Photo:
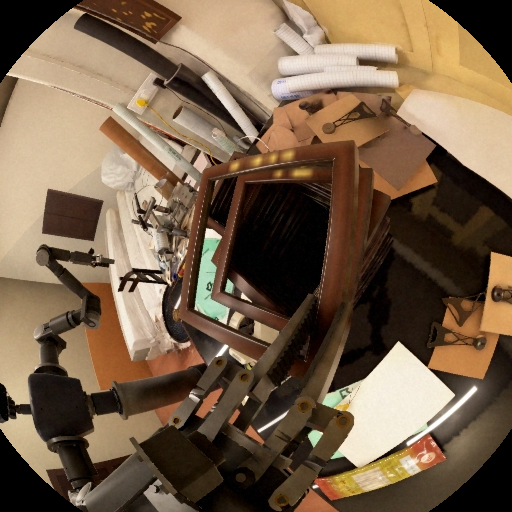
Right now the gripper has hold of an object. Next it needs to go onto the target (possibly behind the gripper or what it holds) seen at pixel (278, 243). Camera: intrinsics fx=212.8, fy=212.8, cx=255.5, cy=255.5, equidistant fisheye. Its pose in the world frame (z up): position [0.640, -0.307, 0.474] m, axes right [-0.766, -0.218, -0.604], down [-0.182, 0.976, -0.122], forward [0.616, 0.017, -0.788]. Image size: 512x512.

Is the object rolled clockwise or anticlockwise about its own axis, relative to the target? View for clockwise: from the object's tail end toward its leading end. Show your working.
Across its leading end, its midline runs from x=240, y=344 to x=269, y=160
Matched to the target, that would run from x=235, y=341 to x=275, y=159
So it's rolled about 4° anticlockwise
Answer: anticlockwise
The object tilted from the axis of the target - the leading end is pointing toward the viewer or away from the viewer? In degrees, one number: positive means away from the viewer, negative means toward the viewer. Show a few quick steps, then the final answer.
Leading end at x=255, y=250
10 mm back along its center line: x=248, y=248
If it were straight, that would be at x=248, y=248
The difference has a component of 0.0 px away from the viewer
At about 0.87 px/mm, that's 0.0 / 0.87 = 0.0 mm
Its tail end leans asin(0.0 / 10) = 0° that way
Answer: 0
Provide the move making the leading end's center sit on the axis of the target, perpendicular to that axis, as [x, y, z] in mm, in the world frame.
[2.4, -12.8, 0.0]
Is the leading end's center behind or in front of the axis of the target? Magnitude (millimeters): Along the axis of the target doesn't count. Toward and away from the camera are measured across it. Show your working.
Leading end at x=255, y=250, target at x=278, y=243
Gap along the axis ≈ 40.0 mm
Pushed straight on, it lands at x=278, y=255
Its miss has a component of 2.6 px toward the viewer
Scale that way ≈ 0.79 px/mm
Offset = 2.6 / 0.79 = 3.3 mm
Answer: in front, 3.3 mm
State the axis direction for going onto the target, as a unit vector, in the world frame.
[0.00, 0.00, -1.00]
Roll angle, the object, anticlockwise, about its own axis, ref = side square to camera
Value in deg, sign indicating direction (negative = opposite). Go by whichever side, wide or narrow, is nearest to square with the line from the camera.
5
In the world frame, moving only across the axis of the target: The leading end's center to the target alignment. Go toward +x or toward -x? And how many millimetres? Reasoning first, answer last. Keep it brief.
Move toward the bottom of the picture ≈ -12.6 mm, along [0.06, 1.00, 0.00]
Move away from the viewer ≈ 3.3 mm, along [1.00, -0.06, 0.00]
x: -12.6 × 0.06 + 3.3 × 1.0 = 2.5 mm
Answer: +x, 2.5 mm
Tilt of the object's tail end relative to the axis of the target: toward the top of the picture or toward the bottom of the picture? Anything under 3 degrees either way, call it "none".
none
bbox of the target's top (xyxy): [209, 167, 372, 354]
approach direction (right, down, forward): [0.60, 0.12, 0.79]
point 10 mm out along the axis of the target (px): x=273, y=242
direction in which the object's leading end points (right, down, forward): [0.61, 0.11, 0.79]
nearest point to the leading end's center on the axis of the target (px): x=256, y=236
